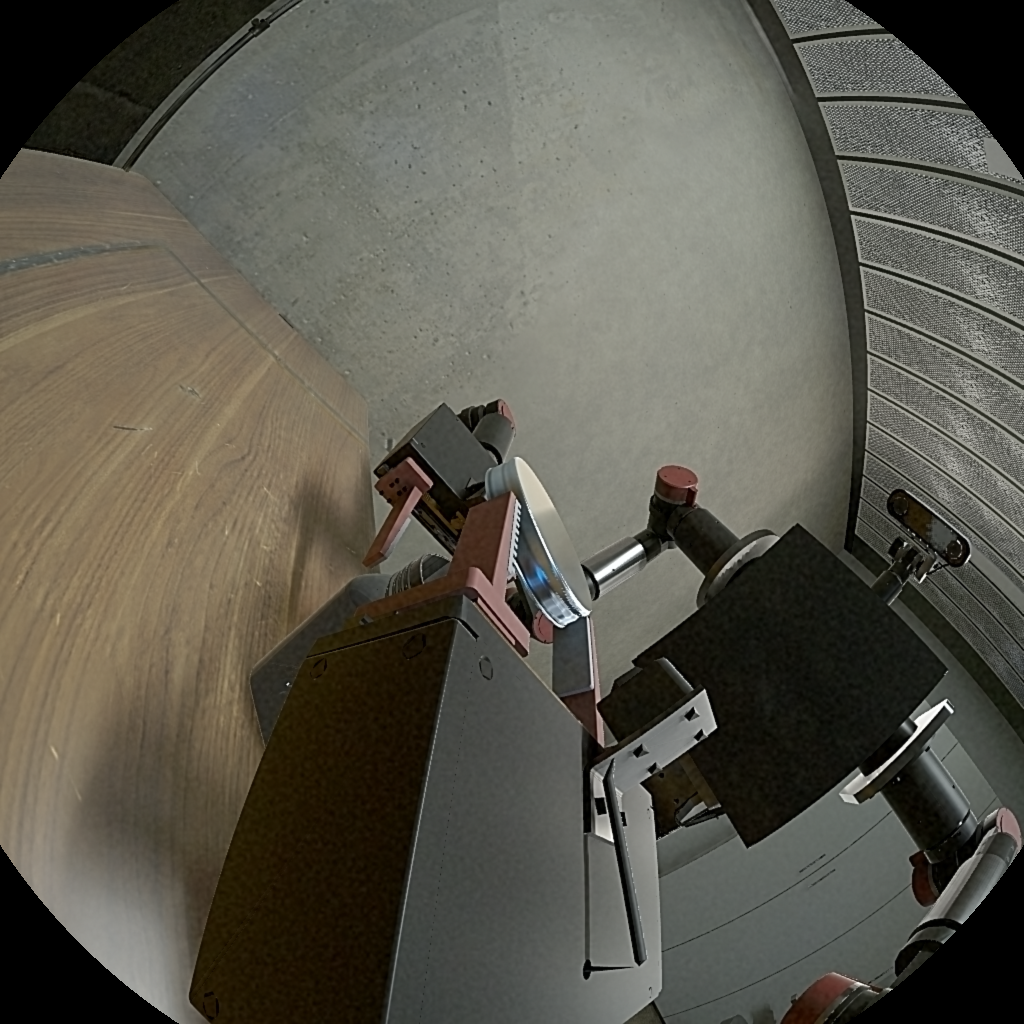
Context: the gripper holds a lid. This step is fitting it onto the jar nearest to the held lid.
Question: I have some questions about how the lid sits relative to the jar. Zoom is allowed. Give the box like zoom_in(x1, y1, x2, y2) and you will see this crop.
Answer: zoom_in(260, 410, 590, 740)
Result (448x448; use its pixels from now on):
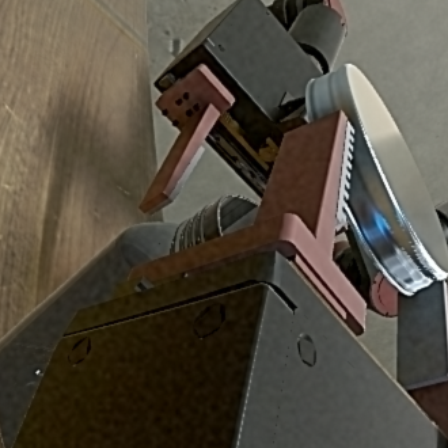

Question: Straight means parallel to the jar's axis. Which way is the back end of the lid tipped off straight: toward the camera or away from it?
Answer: The back end is tipped toward the camera.

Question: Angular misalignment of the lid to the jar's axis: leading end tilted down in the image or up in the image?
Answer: up

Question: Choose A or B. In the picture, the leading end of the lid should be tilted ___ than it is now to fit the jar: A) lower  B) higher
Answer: A

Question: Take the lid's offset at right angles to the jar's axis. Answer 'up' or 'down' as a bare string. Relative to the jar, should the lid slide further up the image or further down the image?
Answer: down

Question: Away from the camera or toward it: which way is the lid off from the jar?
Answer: away

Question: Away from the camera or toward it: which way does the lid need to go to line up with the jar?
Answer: toward
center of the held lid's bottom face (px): (363, 187)
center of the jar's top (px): (293, 279)
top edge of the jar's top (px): (228, 192)
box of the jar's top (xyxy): [218, 193, 360, 373]
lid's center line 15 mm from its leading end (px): (401, 169)
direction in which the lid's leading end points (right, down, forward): [-0.88, 0.43, 0.21]
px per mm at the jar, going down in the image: 2.9
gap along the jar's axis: 37.9 mm
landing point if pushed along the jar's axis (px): (282, 249)
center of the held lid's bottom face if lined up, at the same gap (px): (379, 215)
